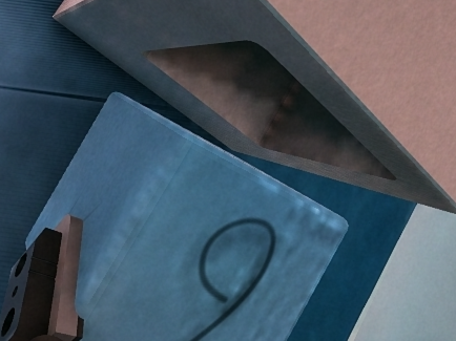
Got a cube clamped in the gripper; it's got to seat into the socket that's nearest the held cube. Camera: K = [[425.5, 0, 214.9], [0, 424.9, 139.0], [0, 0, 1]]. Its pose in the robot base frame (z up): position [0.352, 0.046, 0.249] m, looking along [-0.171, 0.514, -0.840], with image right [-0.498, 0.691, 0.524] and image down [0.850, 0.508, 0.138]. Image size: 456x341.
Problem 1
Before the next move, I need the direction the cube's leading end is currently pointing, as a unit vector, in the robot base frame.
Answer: [-0.99, -0.11, 0.13]

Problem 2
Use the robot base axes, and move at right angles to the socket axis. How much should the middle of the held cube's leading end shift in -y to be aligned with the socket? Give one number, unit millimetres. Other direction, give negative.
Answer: -1.7

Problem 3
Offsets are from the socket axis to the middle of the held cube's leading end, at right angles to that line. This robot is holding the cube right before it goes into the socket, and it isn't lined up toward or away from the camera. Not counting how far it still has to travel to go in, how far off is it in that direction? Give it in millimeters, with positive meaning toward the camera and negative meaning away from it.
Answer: -3.0 mm

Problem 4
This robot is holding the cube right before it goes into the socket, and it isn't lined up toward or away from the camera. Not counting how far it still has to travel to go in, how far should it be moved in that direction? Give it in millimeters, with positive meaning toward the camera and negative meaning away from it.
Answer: +3.0 mm

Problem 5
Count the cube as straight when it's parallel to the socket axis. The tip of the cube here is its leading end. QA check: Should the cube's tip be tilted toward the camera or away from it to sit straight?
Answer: The tip should be tilted 9.6° away from the camera.

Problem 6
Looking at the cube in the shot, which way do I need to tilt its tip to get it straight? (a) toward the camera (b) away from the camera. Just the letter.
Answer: b

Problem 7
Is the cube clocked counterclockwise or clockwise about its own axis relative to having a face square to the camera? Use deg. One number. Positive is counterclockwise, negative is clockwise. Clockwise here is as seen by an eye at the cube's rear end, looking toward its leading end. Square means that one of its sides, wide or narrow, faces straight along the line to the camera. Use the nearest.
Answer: -32.3

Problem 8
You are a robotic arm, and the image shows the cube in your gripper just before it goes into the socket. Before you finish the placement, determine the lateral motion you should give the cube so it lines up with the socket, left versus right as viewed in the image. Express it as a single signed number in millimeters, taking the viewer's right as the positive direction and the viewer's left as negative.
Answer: +4.0 mm

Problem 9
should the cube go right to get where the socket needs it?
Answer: yes

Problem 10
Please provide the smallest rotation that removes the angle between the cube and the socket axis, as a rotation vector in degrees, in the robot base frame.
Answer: [0, -7, -6]

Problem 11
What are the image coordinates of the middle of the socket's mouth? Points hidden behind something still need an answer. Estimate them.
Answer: (259, 111)

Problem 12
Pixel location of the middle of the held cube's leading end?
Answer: (223, 150)

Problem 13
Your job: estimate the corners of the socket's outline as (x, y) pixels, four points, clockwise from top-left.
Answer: (137, 51), (255, 39), (402, 182), (260, 147)

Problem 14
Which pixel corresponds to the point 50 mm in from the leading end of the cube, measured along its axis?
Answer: (153, 275)

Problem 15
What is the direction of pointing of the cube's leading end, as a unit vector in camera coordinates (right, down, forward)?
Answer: [0.49, -0.87, 0.01]

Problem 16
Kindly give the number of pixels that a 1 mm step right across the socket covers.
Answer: 2.9

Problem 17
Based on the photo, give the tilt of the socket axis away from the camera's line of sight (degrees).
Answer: 74.0°

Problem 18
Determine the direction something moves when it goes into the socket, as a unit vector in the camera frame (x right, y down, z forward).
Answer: [0.50, -0.85, 0.17]

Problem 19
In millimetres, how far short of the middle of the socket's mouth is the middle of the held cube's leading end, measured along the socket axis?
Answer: 17.8 mm

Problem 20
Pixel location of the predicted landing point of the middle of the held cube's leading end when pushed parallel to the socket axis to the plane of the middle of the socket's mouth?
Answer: (247, 108)
